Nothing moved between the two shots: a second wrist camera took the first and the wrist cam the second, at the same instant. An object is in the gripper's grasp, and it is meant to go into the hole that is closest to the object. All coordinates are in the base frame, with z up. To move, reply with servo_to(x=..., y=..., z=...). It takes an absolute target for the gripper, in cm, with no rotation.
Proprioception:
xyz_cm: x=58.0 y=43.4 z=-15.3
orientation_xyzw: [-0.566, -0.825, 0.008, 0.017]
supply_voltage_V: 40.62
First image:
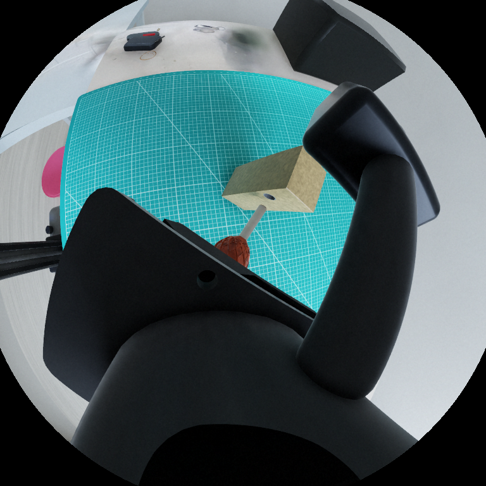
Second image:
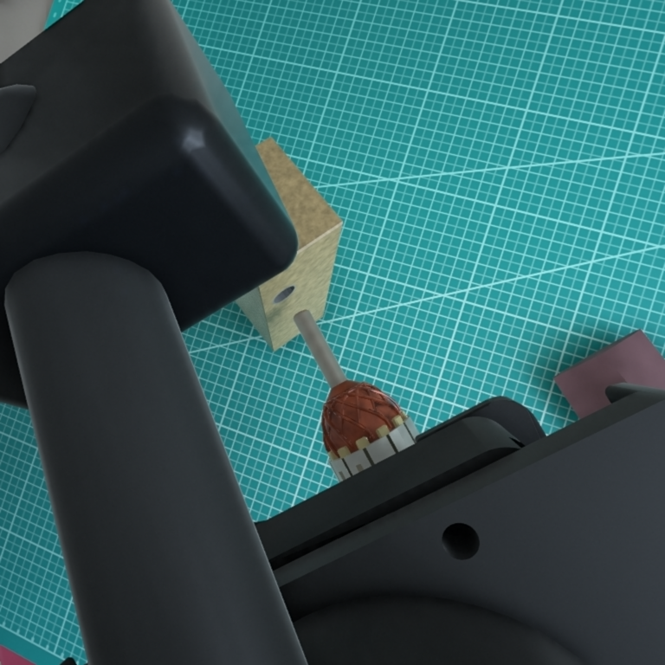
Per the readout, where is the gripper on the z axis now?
-15.3

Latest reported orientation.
[-0.566, -0.825, 0.008, 0.017]
